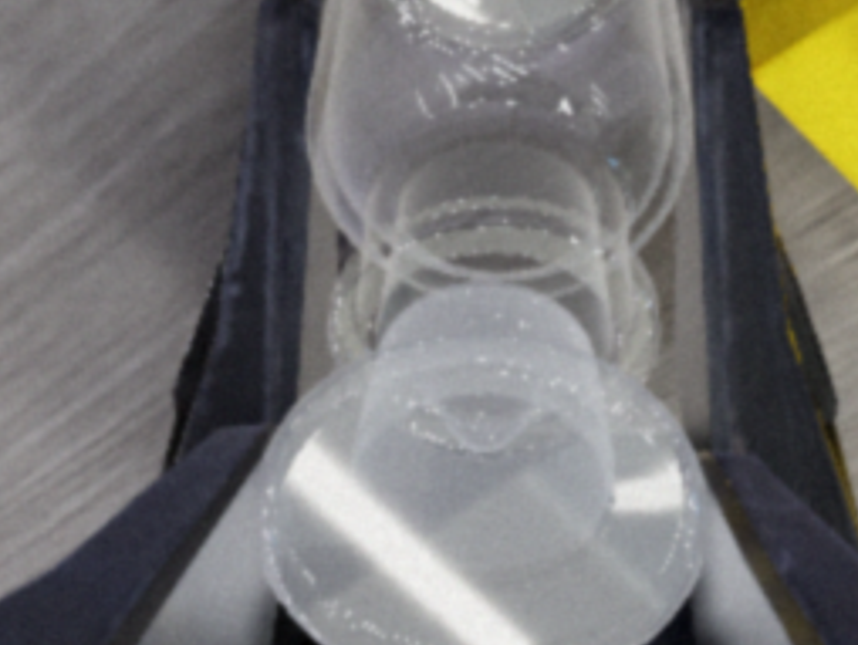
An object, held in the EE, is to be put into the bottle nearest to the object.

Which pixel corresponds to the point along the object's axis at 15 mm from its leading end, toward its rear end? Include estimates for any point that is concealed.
(482, 479)
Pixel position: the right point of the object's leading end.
(597, 374)
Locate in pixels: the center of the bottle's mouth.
(494, 345)
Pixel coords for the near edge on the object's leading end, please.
(488, 279)
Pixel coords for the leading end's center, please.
(486, 372)
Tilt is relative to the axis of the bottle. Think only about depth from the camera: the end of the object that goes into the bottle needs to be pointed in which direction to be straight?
Toward the camera
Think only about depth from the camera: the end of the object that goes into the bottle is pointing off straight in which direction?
Away from the camera
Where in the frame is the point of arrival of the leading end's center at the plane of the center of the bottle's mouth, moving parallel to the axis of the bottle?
(486, 342)
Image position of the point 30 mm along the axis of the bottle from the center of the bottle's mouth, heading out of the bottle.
(488, 610)
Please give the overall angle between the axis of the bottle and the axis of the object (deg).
9°
